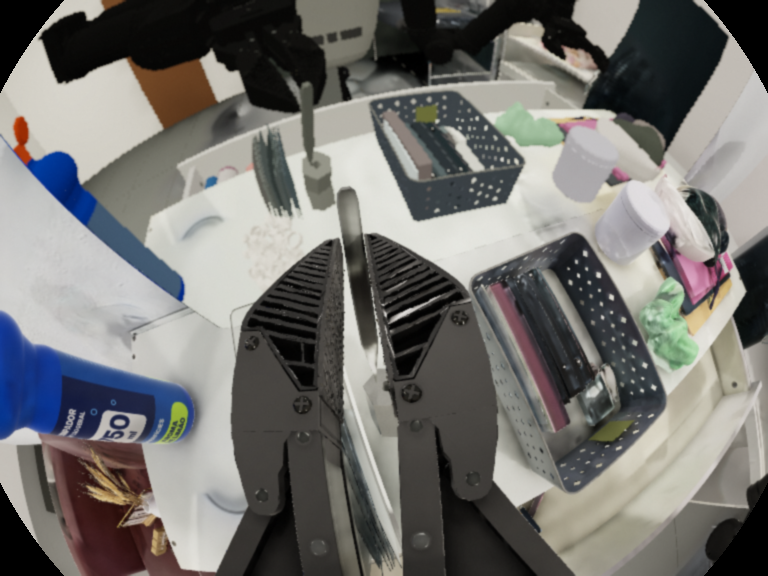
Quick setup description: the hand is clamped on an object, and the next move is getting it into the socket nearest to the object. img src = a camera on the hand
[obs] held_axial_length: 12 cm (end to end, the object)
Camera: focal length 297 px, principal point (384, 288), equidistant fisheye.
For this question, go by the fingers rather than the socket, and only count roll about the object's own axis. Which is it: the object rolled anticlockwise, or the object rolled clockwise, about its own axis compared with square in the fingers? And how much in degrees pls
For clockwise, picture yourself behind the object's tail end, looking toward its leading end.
Unclear from this view: probably between 13.0° clockwise and 16.0° anticlockwise. A closer look or another angle would help.
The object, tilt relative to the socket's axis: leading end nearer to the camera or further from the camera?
further
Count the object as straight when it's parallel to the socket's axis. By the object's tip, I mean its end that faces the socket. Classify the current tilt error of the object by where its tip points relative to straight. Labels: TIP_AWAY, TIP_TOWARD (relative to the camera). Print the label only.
TIP_AWAY
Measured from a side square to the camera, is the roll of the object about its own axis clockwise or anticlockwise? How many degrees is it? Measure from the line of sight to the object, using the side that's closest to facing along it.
Hard to tell from this view: somewhere between 27.0° clockwise and 2.0° anticlockwise. A closer look or another angle would help.
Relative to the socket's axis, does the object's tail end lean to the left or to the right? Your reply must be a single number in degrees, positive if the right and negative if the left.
1.1
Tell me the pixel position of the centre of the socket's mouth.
(388, 385)
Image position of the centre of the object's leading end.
(376, 378)
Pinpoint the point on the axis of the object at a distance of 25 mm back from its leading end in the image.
(371, 353)
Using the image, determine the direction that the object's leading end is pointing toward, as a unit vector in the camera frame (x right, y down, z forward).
[0.08, 0.79, 0.61]
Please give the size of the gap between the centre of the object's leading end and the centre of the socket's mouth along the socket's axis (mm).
9.3 mm
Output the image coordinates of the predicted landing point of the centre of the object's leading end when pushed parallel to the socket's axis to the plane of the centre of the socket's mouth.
(377, 386)
